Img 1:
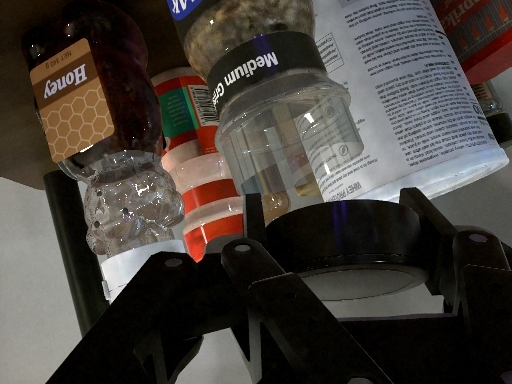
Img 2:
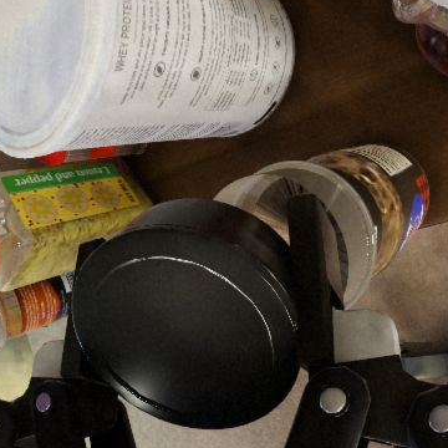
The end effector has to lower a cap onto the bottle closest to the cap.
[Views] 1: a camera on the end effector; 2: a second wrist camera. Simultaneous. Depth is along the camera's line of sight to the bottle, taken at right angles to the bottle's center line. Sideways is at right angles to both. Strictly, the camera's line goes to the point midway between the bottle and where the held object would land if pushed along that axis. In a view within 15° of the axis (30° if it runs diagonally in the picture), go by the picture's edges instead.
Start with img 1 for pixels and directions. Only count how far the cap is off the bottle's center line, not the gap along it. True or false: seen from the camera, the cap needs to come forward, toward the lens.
False

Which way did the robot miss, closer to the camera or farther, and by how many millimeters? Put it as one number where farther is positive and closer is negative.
-2 mm

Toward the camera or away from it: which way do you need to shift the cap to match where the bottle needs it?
Away

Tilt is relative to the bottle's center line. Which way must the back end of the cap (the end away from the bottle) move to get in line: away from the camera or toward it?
Away from the camera

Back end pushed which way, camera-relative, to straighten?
Away from the camera.

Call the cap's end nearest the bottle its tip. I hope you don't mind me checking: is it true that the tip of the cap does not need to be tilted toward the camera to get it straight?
No

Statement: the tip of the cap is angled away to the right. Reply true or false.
true

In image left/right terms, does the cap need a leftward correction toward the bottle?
Yes
